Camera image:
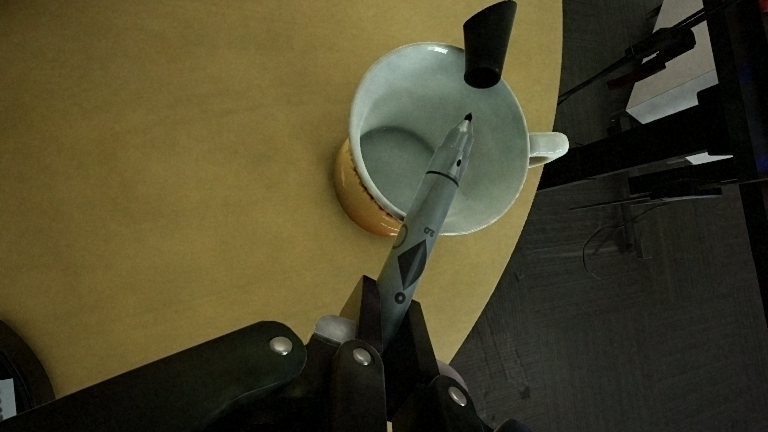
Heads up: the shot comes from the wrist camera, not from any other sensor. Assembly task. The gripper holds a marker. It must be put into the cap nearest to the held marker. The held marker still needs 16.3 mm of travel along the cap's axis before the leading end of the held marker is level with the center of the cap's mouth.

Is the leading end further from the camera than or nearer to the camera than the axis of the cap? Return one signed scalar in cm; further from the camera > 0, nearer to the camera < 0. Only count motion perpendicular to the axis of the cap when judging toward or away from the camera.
0.1
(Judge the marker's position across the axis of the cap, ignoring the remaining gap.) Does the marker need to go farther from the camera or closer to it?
Closer to the camera, by 1 mm.
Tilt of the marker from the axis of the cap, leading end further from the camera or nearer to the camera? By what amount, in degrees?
7° further
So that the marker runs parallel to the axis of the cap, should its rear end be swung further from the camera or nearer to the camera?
Further
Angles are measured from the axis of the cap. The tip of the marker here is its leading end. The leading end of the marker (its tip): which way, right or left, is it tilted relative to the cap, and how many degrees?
Right, 9°
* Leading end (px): [471, 111]
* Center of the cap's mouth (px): [481, 77]
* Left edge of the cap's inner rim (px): [466, 76]
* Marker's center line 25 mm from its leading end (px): [451, 158]
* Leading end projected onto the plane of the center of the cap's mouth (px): [478, 79]
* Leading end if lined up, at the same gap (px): [474, 110]
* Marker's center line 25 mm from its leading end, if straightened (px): [459, 163]
